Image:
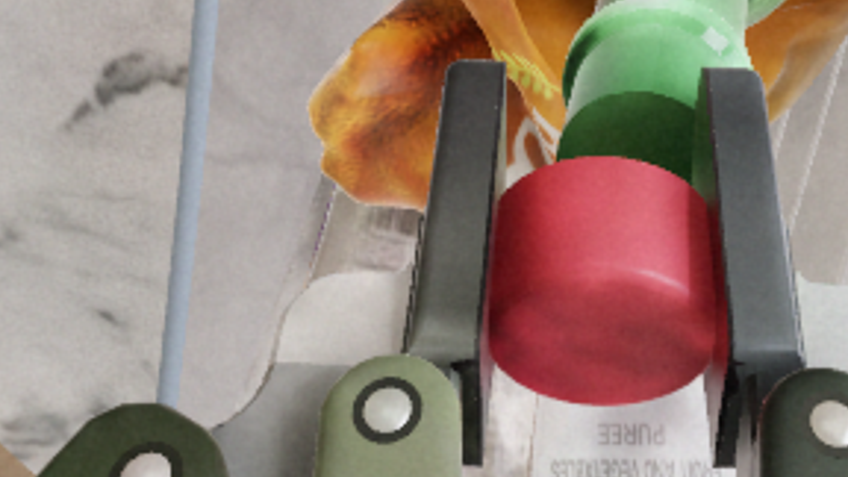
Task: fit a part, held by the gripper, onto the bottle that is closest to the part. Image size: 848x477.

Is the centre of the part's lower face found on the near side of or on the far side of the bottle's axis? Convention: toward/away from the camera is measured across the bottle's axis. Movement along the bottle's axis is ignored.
Near side
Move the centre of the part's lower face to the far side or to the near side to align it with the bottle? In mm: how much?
2 mm to the far side
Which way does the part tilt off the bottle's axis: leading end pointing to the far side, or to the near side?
Near side
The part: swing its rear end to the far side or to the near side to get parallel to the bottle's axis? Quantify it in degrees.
17° to the near side
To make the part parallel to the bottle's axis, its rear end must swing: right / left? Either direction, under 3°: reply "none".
Left
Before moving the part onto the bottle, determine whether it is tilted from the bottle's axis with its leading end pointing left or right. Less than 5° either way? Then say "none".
Left
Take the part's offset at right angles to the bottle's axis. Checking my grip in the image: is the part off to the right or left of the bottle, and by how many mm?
Left, 3 mm
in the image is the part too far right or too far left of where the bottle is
too far left
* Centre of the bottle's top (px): (642, 169)
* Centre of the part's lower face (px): (601, 227)
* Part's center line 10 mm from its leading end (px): (599, 310)
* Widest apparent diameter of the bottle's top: 177 px
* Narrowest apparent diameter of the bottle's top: 151 px
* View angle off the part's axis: 53°
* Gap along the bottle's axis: 15 mm
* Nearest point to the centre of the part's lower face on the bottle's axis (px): (627, 247)
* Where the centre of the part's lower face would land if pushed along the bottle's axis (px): (618, 151)
